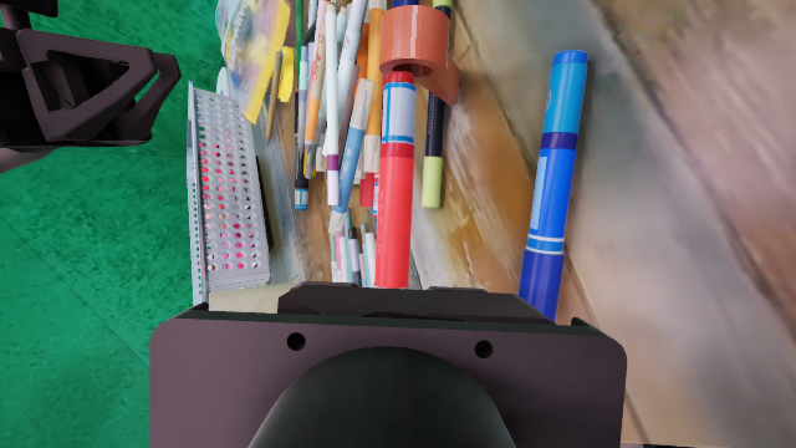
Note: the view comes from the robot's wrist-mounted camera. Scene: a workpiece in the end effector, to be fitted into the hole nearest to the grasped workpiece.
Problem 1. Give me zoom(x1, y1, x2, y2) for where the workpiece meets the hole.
zoom(270, 0, 480, 210)
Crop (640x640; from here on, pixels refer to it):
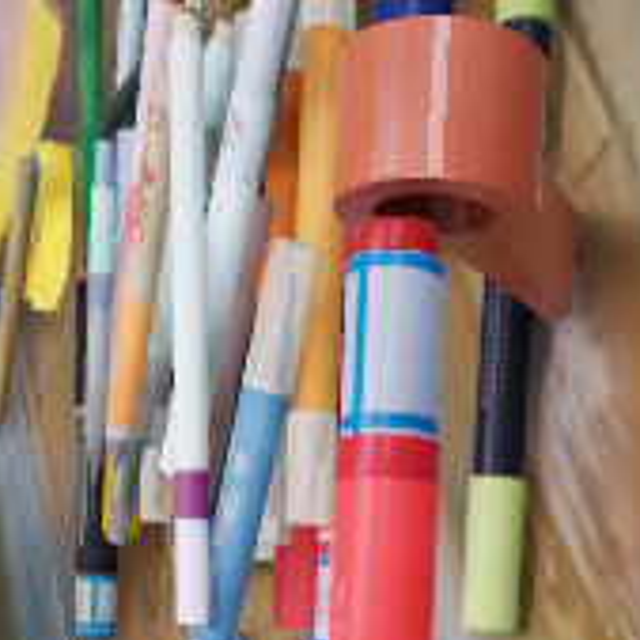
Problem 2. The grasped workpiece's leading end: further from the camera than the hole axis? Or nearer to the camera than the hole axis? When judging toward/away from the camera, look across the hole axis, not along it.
Nearer
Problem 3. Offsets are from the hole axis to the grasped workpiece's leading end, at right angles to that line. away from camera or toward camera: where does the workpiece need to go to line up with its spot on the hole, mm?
away from camera, 5.7 mm
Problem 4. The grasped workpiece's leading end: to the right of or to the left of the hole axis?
Left
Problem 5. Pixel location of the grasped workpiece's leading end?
(398, 230)
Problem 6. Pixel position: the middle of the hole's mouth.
(434, 215)
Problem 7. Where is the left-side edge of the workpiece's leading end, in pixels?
(353, 228)
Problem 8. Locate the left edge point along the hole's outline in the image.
(371, 212)
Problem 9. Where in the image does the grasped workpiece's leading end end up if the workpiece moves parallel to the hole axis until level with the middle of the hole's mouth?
(399, 201)
